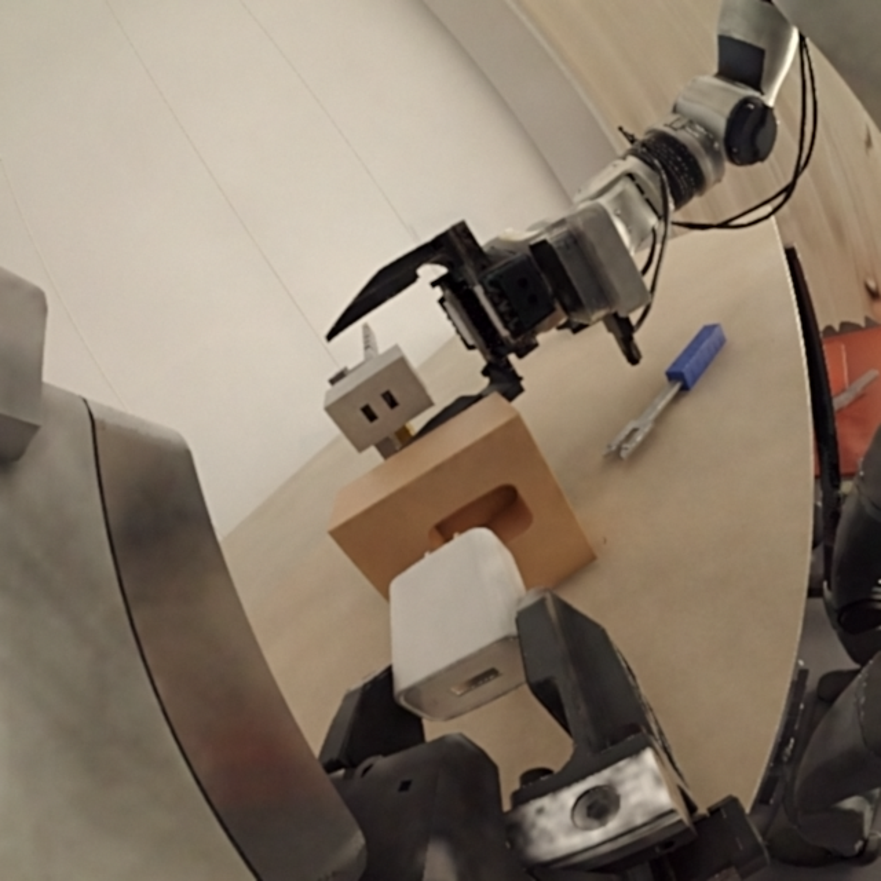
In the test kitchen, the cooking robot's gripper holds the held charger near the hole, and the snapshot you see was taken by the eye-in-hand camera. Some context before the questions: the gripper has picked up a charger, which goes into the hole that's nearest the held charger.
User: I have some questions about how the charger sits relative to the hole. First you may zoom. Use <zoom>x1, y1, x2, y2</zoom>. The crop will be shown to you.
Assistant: <zoom>230, 370, 620, 760</zoom>
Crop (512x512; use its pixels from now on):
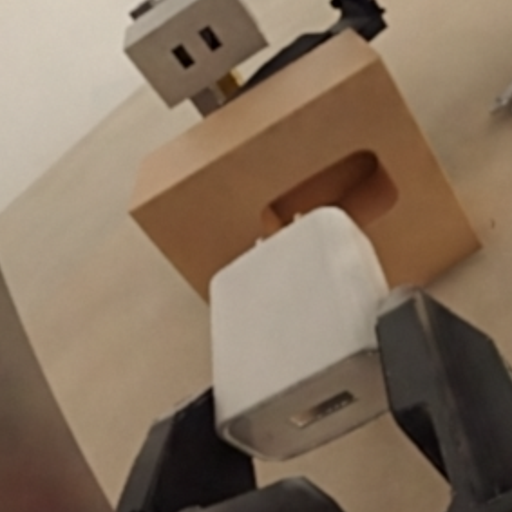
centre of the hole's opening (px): x=330, y=206
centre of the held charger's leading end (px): x=283, y=231
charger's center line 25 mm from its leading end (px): x=295, y=292
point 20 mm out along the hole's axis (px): x=343, y=239
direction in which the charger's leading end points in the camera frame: [-0.11, -0.39, 0.91]
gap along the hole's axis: 2.3 cm
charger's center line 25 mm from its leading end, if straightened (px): x=295, y=284
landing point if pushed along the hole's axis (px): x=275, y=192
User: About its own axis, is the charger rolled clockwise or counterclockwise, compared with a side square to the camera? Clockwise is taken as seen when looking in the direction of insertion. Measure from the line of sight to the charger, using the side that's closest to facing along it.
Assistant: counterclockwise
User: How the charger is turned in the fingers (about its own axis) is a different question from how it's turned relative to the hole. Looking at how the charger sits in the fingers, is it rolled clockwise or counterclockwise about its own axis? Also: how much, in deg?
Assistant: counterclockwise, 4°
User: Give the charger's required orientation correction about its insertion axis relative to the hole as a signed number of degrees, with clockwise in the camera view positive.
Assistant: 5°
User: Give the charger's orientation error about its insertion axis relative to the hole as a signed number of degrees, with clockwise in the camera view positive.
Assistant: -5°
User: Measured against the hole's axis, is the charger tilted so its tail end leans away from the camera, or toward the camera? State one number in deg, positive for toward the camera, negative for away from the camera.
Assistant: -6
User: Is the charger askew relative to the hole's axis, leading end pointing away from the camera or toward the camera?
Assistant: toward
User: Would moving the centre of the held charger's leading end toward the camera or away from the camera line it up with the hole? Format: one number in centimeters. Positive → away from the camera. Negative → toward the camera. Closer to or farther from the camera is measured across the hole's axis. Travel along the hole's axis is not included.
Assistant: 1.1
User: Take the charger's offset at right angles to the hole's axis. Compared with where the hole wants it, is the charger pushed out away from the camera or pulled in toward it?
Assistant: Pulled in
